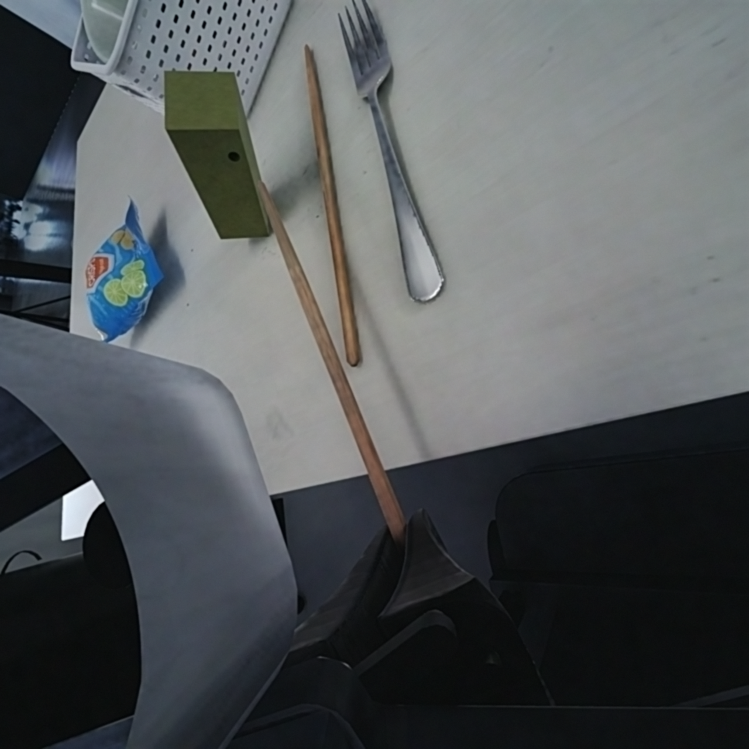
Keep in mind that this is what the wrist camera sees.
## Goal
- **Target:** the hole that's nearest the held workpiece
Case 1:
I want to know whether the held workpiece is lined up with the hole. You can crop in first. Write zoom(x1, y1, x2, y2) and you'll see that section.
zoom(180, 120, 300, 240)
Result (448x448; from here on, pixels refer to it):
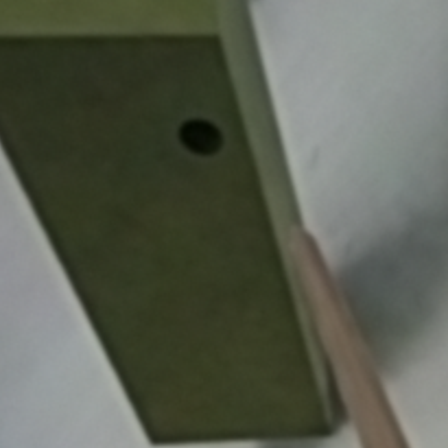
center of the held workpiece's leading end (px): [297, 228]
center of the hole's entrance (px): [201, 137]
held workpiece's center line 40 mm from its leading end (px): [379, 434]
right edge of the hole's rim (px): [223, 140]
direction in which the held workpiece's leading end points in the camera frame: [-0.38, -0.87, 0.31]
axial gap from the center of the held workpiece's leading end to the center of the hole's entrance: 17.5 mm
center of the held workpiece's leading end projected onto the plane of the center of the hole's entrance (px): [288, 130]
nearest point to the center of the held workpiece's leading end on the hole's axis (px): [208, 236]
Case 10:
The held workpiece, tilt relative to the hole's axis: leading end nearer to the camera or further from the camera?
further
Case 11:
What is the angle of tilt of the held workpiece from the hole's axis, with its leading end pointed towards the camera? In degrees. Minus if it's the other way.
-9
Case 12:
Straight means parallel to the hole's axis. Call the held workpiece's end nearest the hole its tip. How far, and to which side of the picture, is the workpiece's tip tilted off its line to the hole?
12° to the left
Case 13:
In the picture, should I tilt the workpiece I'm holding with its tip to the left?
No
